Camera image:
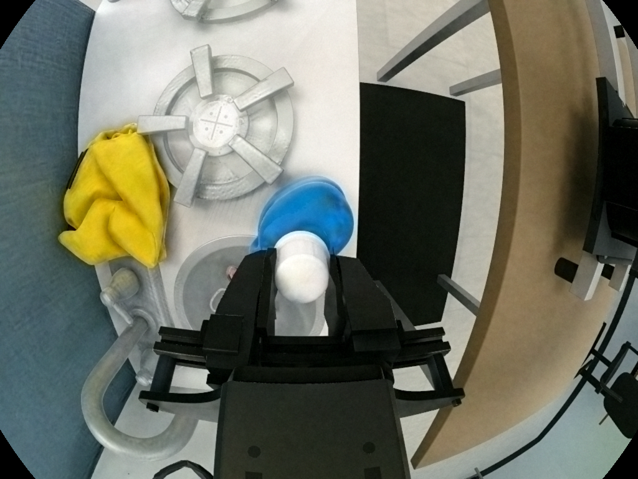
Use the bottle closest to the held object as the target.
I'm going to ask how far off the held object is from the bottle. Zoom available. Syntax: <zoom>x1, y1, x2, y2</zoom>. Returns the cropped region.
<zoom>230, 200, 350, 320</zoom>
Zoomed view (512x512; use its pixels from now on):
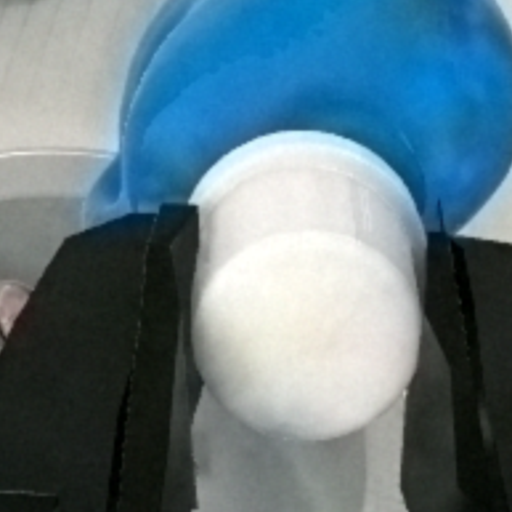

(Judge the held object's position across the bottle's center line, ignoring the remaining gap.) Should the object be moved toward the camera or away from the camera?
toward the camera

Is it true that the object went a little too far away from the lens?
Yes

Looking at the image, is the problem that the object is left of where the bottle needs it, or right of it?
It's left of it.

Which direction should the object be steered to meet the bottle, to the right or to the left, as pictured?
It should be steered to the right.
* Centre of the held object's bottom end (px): (300, 246)
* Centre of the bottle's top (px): (354, 198)
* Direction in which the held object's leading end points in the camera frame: [-0.09, -0.28, 0.95]
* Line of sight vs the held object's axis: 21°
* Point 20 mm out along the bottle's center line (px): (376, 269)
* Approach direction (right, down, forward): [-0.12, -0.28, 0.95]

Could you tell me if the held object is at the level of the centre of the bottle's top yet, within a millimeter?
Yes
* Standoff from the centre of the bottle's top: 0.001 m
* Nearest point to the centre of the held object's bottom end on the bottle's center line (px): (355, 200)
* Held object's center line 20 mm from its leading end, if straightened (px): (312, 326)
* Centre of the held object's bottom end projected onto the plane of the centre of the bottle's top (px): (300, 243)
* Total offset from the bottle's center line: 0.008 m
